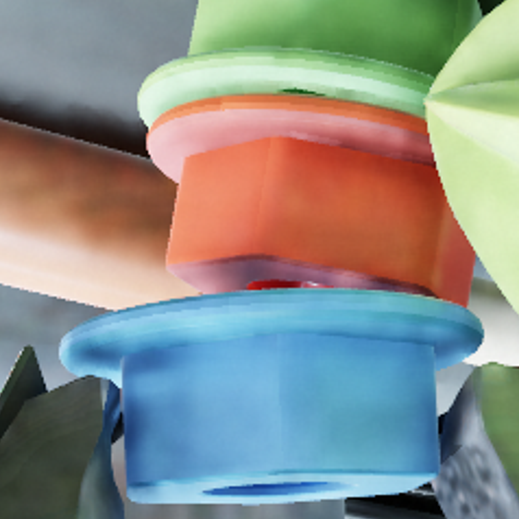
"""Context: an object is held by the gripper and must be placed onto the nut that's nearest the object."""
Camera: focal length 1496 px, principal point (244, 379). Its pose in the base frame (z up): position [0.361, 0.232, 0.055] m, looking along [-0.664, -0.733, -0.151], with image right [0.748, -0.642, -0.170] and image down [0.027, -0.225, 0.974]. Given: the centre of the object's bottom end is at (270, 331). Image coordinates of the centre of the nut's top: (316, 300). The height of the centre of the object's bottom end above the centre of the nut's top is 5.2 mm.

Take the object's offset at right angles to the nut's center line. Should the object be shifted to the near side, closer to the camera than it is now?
No
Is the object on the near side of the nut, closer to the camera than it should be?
Yes
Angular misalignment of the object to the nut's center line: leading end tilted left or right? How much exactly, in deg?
Left, 12 deg
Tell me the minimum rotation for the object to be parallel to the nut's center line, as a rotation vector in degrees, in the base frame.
[-7, -9, 0]
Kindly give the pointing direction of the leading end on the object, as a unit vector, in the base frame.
[-0.16, 0.13, -0.98]
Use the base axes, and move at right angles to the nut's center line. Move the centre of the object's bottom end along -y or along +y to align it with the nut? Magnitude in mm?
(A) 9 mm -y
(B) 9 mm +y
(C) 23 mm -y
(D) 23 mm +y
A
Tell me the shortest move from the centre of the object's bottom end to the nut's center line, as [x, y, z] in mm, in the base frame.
[-3.4, -9.2, 0.0]
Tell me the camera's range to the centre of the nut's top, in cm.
13.3 cm
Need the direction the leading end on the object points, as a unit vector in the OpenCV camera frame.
[-0.04, -0.99, 0.16]
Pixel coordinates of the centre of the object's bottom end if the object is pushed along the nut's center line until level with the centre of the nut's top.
(281, 270)
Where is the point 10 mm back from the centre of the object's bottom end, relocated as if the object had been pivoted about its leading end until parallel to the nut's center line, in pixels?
(250, 451)
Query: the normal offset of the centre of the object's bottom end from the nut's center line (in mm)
10 mm
